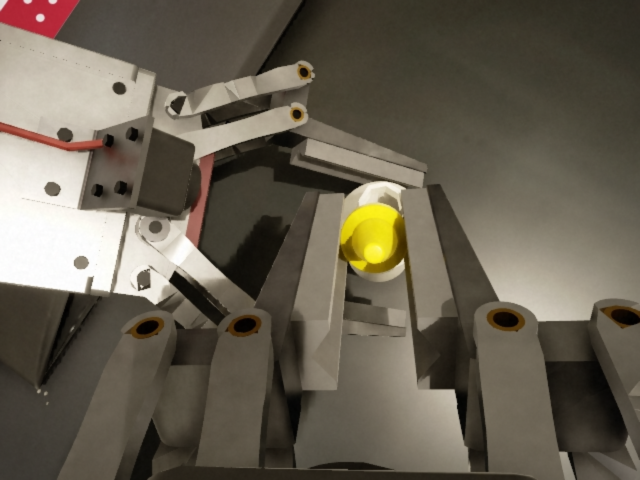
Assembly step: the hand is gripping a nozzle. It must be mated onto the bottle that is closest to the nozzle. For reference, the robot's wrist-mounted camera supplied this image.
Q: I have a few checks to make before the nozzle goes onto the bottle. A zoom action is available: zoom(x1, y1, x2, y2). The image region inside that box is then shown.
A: zoom(270, 160, 460, 350)
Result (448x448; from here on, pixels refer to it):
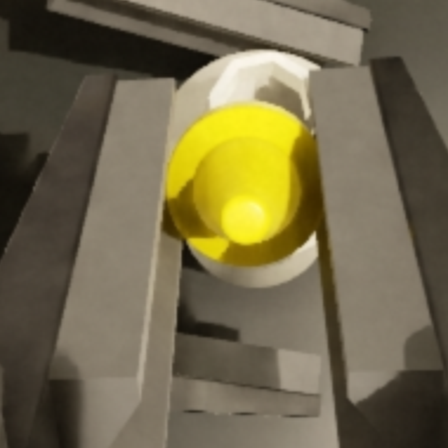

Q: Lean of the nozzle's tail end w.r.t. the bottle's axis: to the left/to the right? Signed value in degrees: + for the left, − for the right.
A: 0.8
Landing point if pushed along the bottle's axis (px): (246,180)
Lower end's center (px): (246,175)

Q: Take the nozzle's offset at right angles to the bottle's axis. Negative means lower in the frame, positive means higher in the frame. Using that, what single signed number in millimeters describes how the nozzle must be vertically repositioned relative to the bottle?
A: +10.4 mm
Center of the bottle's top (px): (264,104)
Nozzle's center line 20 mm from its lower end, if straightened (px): (247,149)
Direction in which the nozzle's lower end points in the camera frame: [0.12, -0.15, 0.98]
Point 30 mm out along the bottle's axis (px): (270,47)

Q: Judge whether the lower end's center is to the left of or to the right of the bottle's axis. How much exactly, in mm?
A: Left, 2.6 mm

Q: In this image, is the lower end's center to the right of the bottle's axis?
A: No

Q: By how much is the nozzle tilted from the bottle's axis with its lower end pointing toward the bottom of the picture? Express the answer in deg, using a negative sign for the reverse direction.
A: -16.3
